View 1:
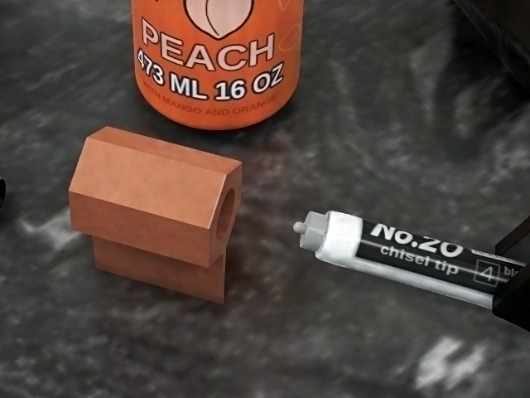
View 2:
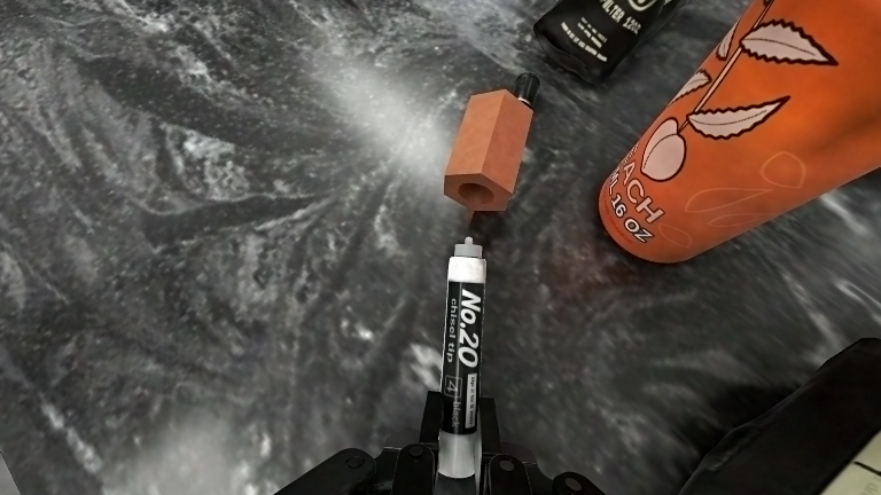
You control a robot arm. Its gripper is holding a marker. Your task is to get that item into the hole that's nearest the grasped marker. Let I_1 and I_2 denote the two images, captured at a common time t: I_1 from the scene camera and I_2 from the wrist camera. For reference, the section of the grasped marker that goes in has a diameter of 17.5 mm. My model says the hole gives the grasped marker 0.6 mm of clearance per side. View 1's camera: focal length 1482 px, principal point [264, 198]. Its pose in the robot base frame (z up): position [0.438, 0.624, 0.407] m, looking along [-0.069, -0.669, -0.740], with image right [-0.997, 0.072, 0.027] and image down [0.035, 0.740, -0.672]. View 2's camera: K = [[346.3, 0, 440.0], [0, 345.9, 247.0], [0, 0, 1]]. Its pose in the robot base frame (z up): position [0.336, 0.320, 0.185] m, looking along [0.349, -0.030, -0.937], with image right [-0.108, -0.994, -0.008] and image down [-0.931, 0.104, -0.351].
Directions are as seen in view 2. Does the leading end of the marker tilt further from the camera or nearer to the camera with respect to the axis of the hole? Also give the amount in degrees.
nearer, 15°

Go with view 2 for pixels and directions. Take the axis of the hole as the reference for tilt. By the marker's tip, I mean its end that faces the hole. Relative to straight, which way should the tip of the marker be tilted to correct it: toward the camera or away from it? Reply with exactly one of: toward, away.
away

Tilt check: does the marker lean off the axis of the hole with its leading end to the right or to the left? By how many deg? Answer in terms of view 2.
left, 13°

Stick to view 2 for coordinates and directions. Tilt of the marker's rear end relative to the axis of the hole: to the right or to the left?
right
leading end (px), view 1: [293, 225]
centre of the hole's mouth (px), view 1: [225, 214]
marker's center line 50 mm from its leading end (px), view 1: [434, 265]
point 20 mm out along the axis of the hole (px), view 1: [282, 229]
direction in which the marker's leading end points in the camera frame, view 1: [-0.95, -0.27, -0.14]
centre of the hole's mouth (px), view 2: [475, 193]
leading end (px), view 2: [469, 236]
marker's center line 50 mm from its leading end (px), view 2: [462, 345]
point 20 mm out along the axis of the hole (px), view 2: [465, 229]
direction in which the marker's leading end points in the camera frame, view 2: [0.07, -0.99, 0.10]
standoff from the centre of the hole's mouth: 23.0 mm
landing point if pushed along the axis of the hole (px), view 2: [481, 195]
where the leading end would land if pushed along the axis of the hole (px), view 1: [228, 208]
